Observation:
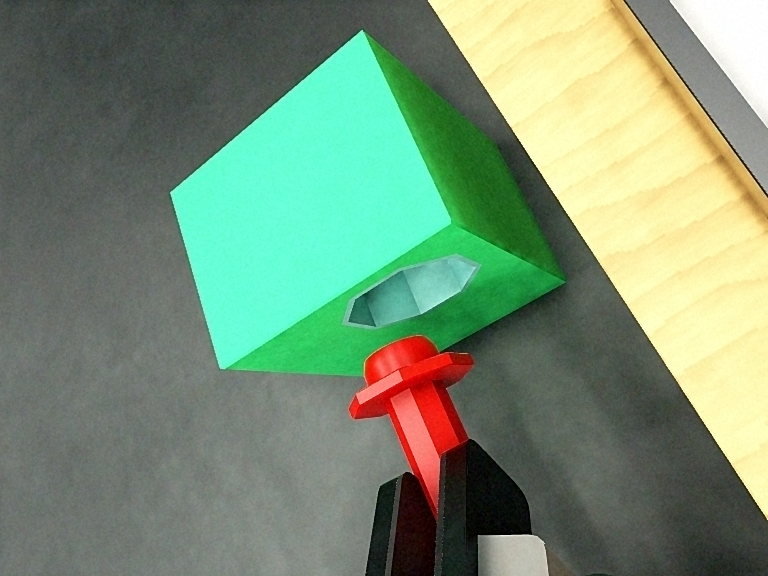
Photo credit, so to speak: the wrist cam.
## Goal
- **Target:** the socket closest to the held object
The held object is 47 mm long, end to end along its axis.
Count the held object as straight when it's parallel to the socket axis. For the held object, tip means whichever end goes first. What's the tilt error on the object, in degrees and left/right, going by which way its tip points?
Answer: 1.7° left
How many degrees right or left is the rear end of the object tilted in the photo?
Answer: 1.7° right.
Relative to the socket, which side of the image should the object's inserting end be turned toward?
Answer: Right
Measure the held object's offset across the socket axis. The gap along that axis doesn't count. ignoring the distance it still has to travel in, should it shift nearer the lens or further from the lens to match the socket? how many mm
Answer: nearer the lens, 3 mm
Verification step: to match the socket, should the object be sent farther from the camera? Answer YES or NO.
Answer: NO
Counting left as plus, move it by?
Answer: -8 mm
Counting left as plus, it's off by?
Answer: 8 mm
